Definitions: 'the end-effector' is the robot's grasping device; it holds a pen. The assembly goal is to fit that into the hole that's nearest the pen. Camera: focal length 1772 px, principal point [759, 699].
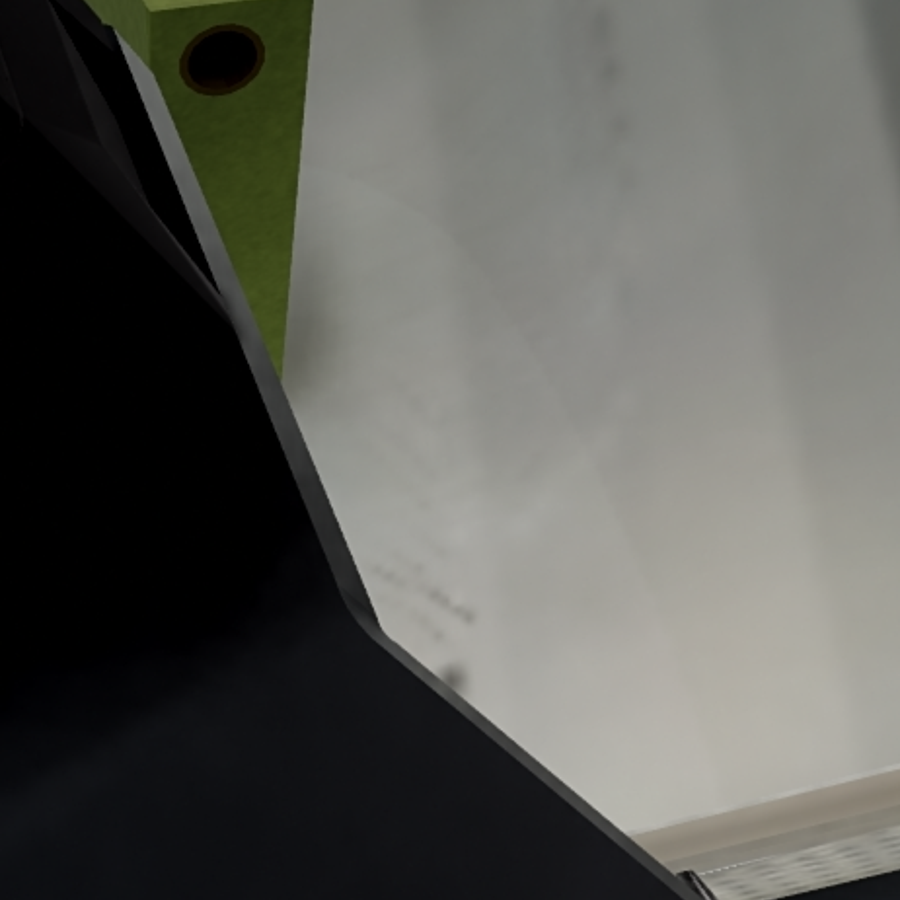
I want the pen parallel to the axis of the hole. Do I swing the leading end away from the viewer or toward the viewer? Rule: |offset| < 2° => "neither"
neither

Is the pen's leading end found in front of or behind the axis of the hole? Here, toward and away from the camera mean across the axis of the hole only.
Behind
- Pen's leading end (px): [682, 870]
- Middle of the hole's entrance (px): [222, 60]
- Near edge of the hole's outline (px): [208, 35]
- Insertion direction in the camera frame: [-0.49, -0.80, 0.34]
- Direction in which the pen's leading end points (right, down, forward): [-0.46, -0.81, 0.35]
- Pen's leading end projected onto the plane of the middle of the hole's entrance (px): [230, 70]
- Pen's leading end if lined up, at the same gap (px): [677, 866]
